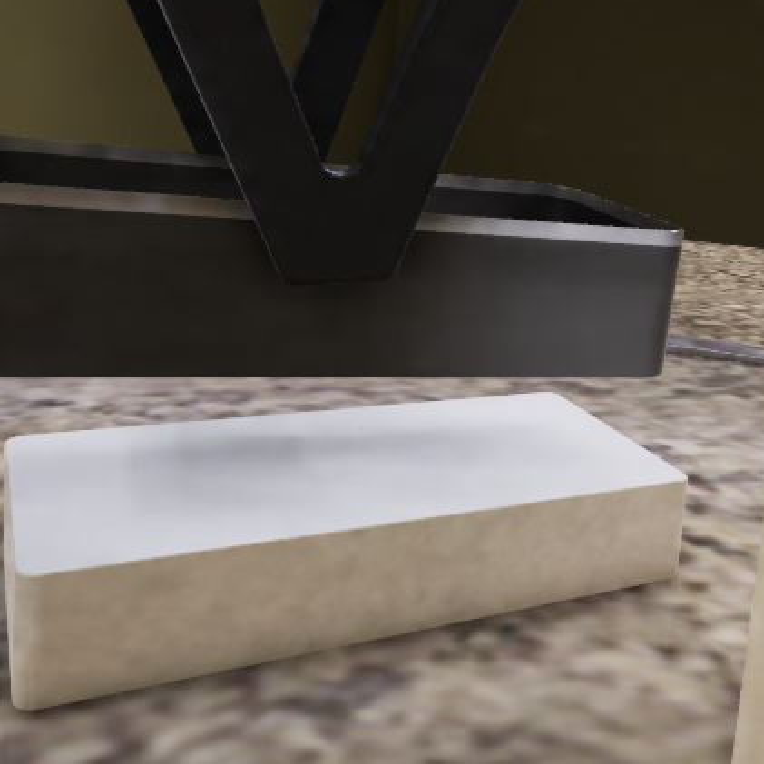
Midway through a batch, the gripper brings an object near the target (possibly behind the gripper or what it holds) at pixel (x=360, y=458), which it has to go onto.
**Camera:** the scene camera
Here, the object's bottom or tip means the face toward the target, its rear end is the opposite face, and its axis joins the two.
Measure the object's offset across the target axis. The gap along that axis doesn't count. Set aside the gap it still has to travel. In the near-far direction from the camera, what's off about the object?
It's too near the camera.
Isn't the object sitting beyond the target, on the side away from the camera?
No
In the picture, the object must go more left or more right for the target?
More right
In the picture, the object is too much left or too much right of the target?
Too much left
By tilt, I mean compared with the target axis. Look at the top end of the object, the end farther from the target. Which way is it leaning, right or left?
Right
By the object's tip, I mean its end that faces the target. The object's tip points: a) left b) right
a
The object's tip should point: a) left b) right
b
